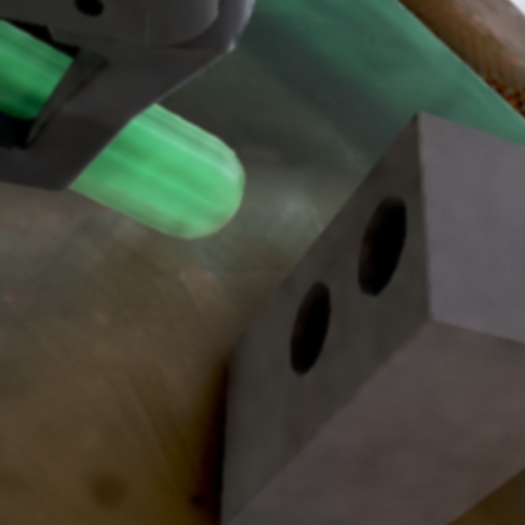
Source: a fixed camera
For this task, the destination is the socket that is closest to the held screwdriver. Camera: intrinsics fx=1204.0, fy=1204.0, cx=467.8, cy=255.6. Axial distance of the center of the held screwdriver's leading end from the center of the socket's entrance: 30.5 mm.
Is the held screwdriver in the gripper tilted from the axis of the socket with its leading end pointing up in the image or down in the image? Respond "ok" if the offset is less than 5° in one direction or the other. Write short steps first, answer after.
Leading end at (230, 205)
30 mm back along its center line: (84, 130)
If it were straight, that would be at (64, 159)
The difference has a component of 33.0 px up in the image
At about 5.91 px/mm, that's 33.0 / 5.91 = 5.6 mm
Its tail end leans asin(5.6 / 30) = 11° that way, so its leading end points down in the image
So: Down
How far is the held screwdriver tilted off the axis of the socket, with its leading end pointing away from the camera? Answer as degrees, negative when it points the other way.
+11
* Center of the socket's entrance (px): (381, 245)
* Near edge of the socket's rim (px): (402, 251)
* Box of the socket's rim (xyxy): [357, 194, 406, 297]
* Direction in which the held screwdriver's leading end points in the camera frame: [0.70, 0.39, 0.60]
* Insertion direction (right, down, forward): [0.86, 0.24, 0.45]
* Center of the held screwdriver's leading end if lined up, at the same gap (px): (231, 204)
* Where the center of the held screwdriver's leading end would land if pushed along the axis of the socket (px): (379, 246)
